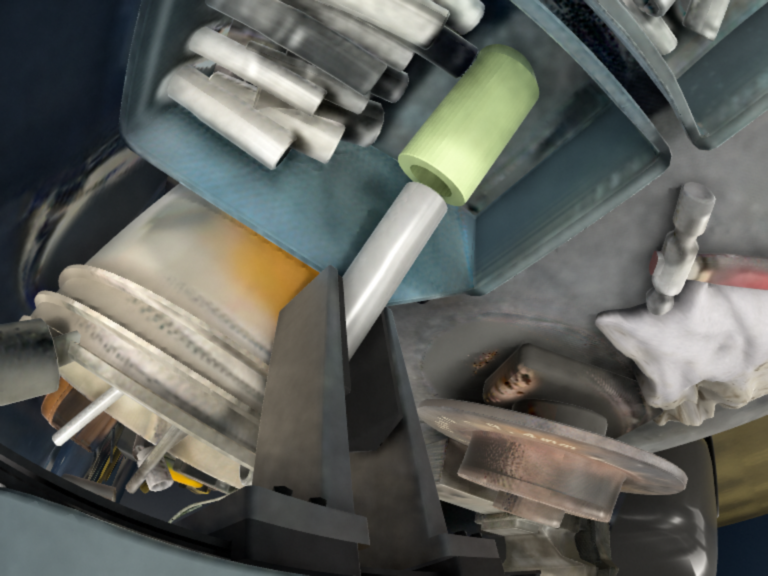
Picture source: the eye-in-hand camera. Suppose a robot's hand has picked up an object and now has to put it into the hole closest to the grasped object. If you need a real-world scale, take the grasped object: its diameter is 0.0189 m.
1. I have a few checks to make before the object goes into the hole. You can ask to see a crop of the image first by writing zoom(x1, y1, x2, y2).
zoom(320, 150, 530, 360)
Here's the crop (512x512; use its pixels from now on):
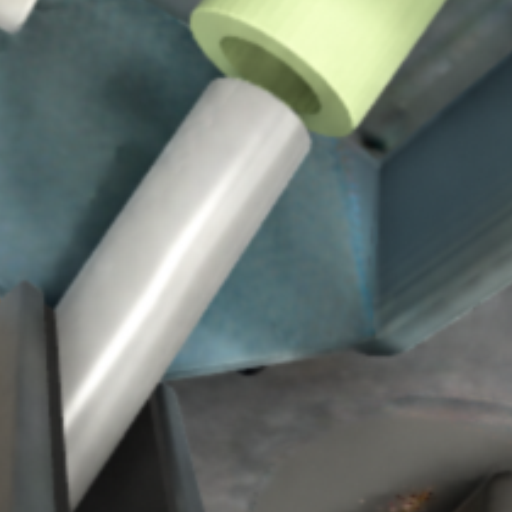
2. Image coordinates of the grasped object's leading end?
(262, 112)
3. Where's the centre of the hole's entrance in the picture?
(270, 75)
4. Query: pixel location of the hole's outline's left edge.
(220, 40)
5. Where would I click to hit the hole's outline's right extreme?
(319, 112)
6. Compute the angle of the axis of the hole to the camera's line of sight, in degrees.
72°
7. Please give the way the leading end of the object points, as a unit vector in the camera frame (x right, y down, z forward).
[0.54, -0.83, 0.13]
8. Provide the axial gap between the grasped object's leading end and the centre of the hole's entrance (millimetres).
6.3 mm
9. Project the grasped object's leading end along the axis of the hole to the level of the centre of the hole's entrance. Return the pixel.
(284, 82)
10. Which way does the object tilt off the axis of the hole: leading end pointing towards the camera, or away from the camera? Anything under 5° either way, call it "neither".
Away
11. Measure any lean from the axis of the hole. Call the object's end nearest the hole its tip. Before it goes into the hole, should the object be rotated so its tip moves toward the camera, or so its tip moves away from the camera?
It should be rotated so its tip moves toward the camera.
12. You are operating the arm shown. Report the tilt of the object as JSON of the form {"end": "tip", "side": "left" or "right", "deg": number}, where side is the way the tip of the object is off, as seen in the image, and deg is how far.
{"end": "tip", "side": "left", "deg": 2}
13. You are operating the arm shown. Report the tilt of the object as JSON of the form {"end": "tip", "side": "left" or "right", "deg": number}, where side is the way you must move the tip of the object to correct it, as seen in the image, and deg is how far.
{"end": "tip", "side": "right", "deg": 2}
